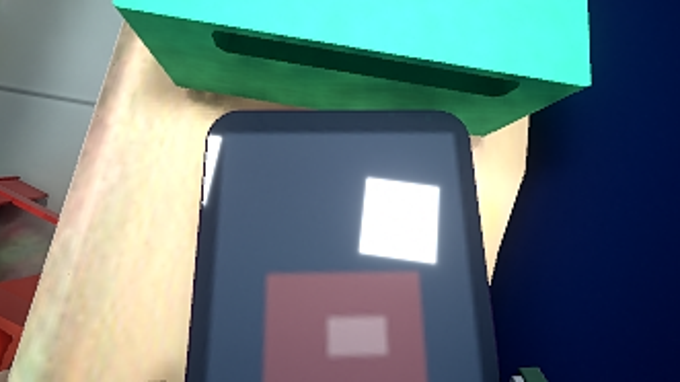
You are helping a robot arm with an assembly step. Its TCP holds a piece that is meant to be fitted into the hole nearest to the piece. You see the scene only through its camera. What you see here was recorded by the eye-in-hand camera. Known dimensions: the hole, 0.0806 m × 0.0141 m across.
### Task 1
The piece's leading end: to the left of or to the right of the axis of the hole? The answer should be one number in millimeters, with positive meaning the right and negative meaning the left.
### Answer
-5.4

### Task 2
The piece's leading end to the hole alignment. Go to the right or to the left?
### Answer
Right

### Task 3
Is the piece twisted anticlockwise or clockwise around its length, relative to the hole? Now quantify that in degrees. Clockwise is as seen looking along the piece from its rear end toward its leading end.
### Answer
3 deg anticlockwise

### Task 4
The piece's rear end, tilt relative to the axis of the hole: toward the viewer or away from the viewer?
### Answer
Toward

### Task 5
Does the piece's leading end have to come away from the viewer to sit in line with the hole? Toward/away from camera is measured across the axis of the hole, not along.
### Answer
No

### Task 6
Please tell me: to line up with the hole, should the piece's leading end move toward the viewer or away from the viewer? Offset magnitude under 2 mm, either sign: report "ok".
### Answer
Toward

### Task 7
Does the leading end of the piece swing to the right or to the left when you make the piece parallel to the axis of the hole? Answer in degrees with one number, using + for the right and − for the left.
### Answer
9

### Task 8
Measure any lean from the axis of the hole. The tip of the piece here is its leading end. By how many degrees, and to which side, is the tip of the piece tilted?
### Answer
9° to the left
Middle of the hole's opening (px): (364, 66)
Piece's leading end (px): (338, 111)
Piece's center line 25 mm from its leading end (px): (340, 199)
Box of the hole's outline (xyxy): [209, 29, 525, 98]
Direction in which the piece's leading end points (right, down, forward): [-0.01, -0.93, 0.36]
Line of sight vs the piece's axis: 72 deg
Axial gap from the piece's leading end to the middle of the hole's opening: 9.1 mm
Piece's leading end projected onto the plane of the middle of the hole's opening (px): (343, 82)
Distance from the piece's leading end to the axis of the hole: 16.7 mm
